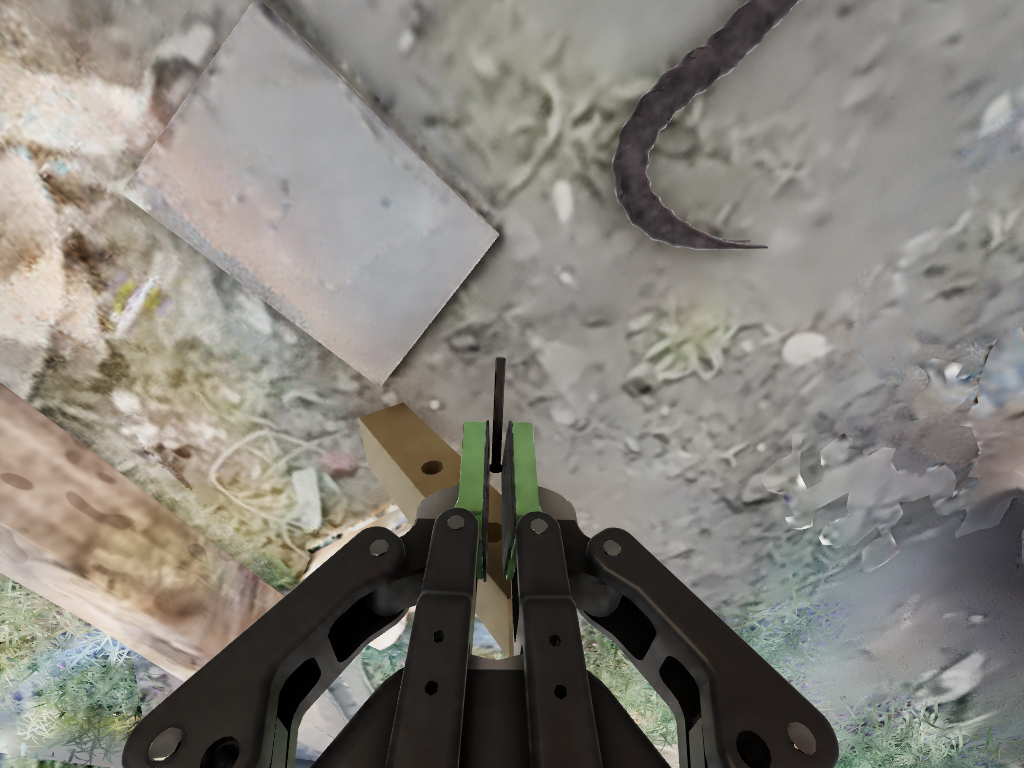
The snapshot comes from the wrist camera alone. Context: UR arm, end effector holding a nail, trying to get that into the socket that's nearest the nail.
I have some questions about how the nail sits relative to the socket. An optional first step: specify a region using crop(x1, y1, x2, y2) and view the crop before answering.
crop(400, 340, 600, 540)
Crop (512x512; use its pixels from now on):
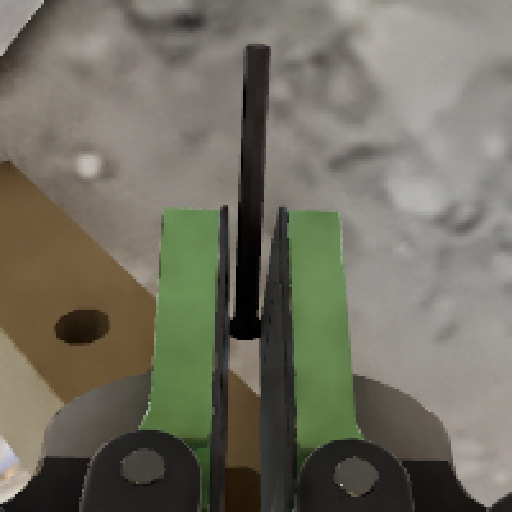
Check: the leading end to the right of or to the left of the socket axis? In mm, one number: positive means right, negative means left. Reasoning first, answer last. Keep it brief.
Leading end at [245, 331], socket at [236, 492]
Gap along the axis ≈ 31.0 mm
Pushed straight in, it lands at [251, 490]
Its miss has a component of 15.2 px right
Scale that way ≈ 6.48 px/mm
Offset = 15.2 / 6.48 = 2.3 mm
Answer: +2.3
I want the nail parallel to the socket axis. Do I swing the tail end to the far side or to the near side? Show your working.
Leading end at [245, 331]
30 mm back along its center line: [253, 132]
If it were straight, that would be at [237, 147]
The difference has a component of 18.0 px to the far side
At about 3.72 px/mm, that's 18.0 / 3.72 = 4.8 mm
Its tail end leans asin(4.8 / 30) = 9° that way, so its leading end points to the near side
Answer: Near side
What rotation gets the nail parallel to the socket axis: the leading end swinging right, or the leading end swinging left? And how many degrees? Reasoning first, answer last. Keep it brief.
Leading end at [245, 331]
30 mm back along its center line: [253, 132]
If it were straight, that would be at [237, 147]
The difference has a component of 17.7 px right
At about 7.62 px/mm, that's 17.7 / 7.62 = 2.3 mm
Its tail end leans asin(2.3 / 30) = 4° that way, so its leading end points left
Answer: Right, 4°
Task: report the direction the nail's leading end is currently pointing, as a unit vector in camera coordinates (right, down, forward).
[-0.05, 0.95, 0.31]
